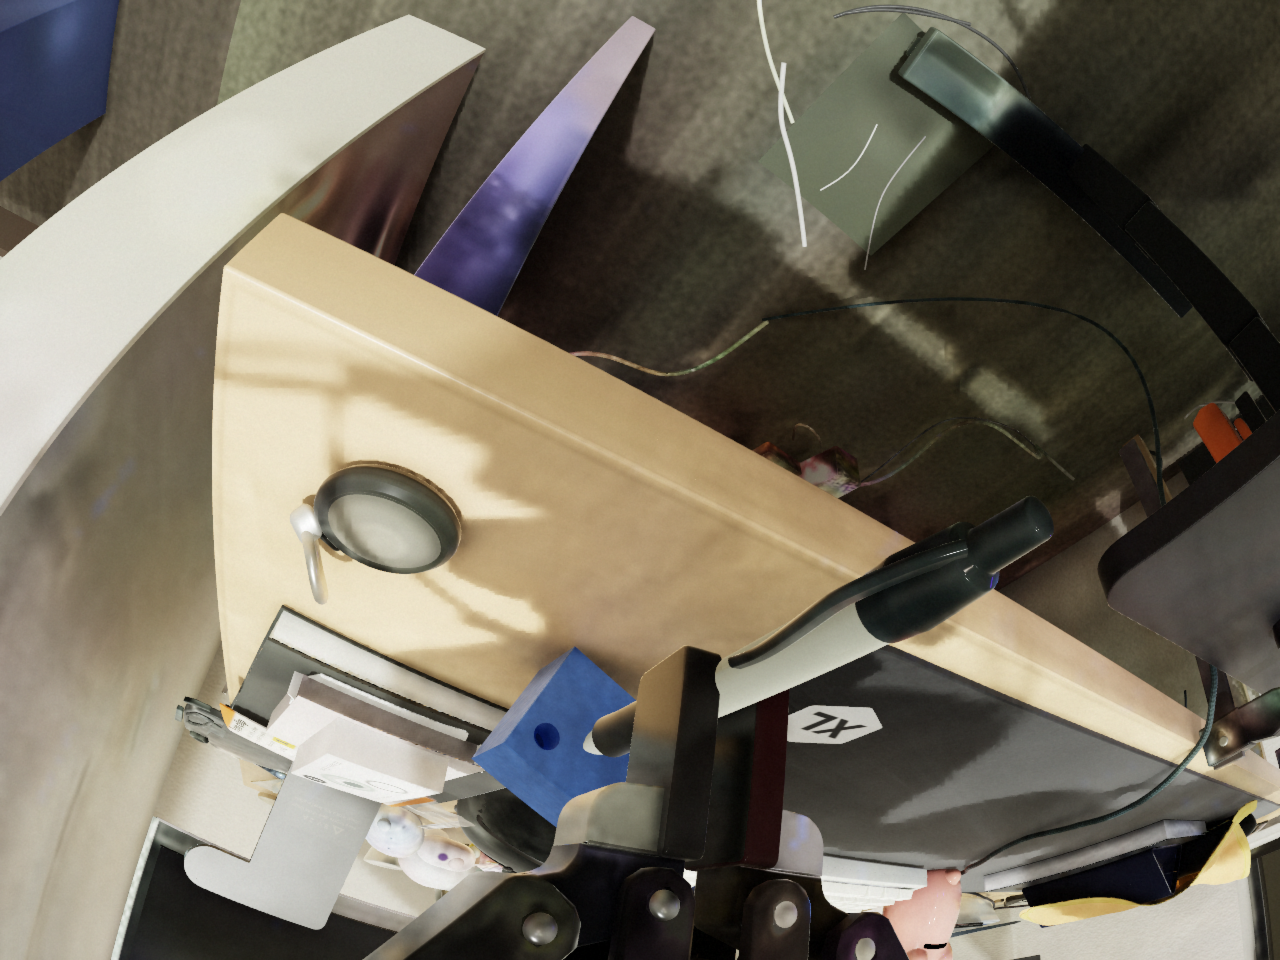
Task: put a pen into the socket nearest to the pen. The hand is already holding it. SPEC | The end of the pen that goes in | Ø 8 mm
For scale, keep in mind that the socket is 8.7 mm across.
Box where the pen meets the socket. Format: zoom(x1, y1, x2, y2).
zoom(520, 680, 690, 850)
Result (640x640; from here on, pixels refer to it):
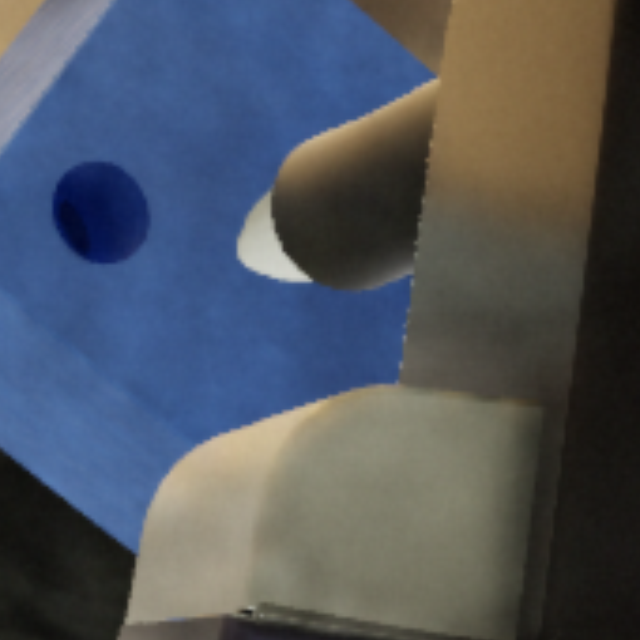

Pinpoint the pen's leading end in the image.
(259, 248)

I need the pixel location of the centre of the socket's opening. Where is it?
(101, 212)

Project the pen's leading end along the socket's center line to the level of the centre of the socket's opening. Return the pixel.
(148, 293)

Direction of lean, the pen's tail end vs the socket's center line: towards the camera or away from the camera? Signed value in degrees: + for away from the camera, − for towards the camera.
-10

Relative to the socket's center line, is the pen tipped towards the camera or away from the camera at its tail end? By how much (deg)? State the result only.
Towards, 10°

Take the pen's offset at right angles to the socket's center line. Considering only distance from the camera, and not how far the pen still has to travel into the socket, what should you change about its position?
Move it closer to the camera

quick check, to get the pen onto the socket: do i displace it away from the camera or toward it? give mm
toward the camera, 1 mm

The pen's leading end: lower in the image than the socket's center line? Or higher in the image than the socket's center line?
Lower

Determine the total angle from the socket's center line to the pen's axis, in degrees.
10°
